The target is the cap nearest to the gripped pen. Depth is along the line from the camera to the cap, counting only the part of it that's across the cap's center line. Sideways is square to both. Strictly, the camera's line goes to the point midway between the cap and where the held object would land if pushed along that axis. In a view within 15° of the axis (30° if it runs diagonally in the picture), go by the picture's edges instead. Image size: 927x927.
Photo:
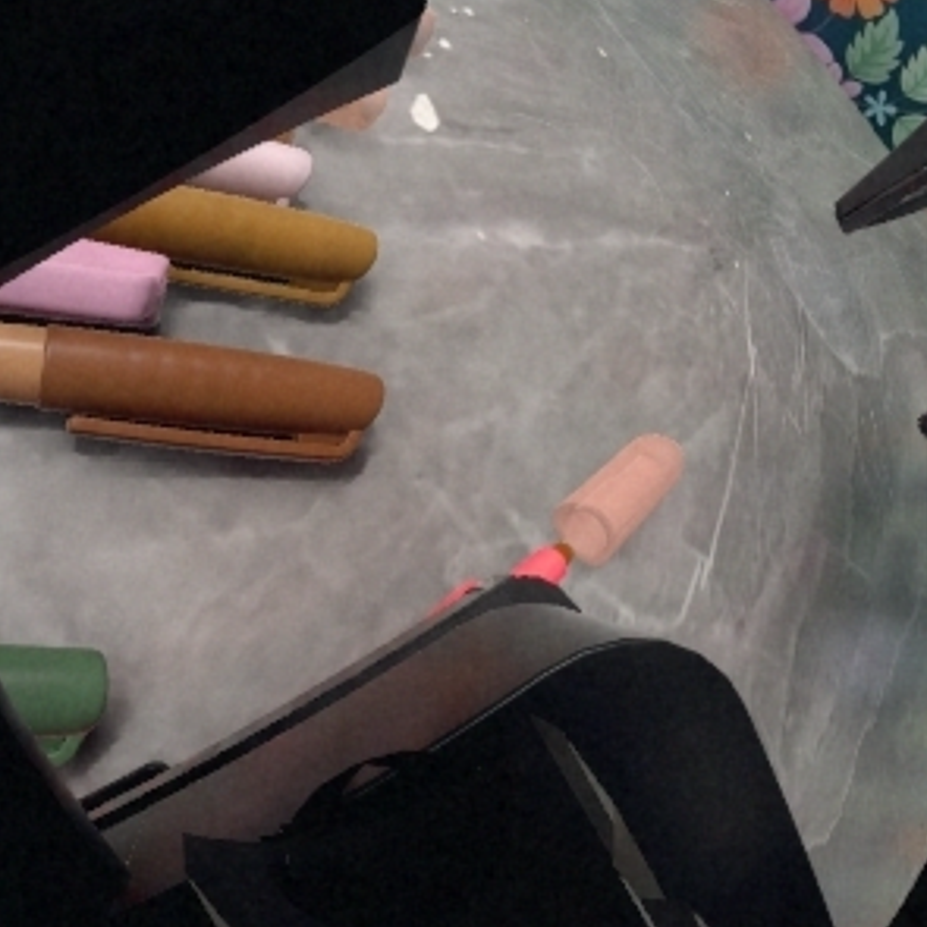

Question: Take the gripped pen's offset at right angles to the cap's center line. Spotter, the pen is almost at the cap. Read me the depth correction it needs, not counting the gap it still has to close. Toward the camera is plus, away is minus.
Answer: -2 mm
